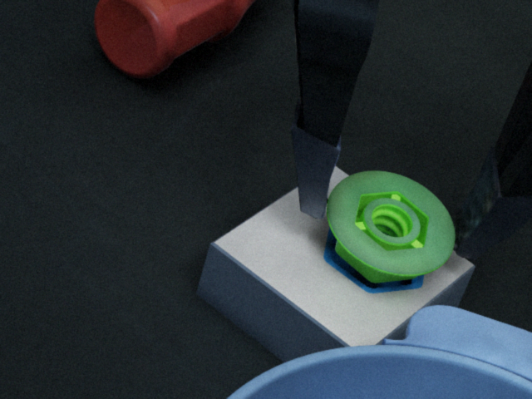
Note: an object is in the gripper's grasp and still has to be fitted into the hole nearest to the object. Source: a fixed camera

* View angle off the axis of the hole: 49.0°
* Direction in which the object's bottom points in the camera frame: [-0.26, 0.64, 0.72]
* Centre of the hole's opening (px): (375, 254)
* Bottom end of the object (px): (378, 247)
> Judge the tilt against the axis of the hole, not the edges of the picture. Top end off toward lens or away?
toward
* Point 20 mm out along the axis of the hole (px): (395, 202)
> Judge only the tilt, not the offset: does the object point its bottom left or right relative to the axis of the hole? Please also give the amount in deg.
Left, 3.8°
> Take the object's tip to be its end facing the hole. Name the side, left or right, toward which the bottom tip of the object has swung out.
left
